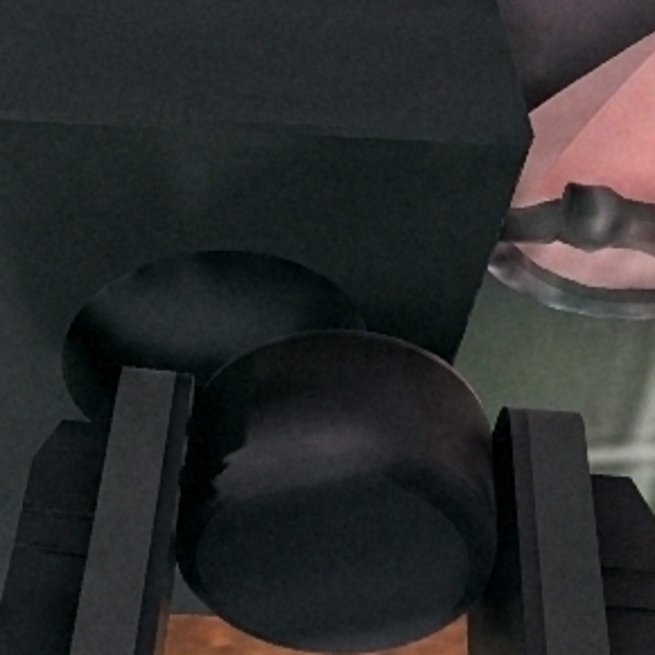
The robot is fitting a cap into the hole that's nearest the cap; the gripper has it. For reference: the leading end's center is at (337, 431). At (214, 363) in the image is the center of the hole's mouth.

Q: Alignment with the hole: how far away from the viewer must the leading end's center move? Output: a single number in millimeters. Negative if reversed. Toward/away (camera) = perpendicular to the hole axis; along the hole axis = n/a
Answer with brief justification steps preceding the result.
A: Leading end at (337, 431), hole at (214, 363)
Gap along the axis ≈ 7.3 mm
Pushed straight in, it lands at (330, 377)
Its miss has a component of 26.1 px away from the viewer
Scale that way ≈ 6.55 px/mm
Offset = 26.1 / 6.55 = 4.0 mm
Answer: -4.0
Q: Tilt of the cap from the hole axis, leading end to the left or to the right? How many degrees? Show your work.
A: Leading end at (337, 431)
10 mm back along its center line: (333, 506)
If it were straight, that would be at (347, 512)
The difference has a component of 13.6 px to the left
At about 10.57 px/mm, that's 13.6 / 10.57 = 1.3 mm
Its tail end leans asin(1.3 / 10) = 7° that way, so its leading end points to the right
Answer: 7° right
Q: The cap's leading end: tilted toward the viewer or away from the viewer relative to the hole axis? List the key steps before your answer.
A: If it were straight, the cap would be seen about 51° from end-on
It's seen about 45° from end-on
Its tail end leans 51 - 45 = 6° toward the viewer, so its leading end points away from the viewer
Answer: Away
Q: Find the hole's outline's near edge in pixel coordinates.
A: (199, 251)
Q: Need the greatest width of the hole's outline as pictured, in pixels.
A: 308
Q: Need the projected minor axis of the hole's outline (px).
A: 207
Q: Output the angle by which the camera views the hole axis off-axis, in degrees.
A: 48
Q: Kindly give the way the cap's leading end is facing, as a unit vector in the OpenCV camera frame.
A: [0.13, -0.73, 0.67]
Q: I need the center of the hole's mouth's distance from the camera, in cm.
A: 15.4 cm
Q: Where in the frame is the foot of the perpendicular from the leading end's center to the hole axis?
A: (218, 417)
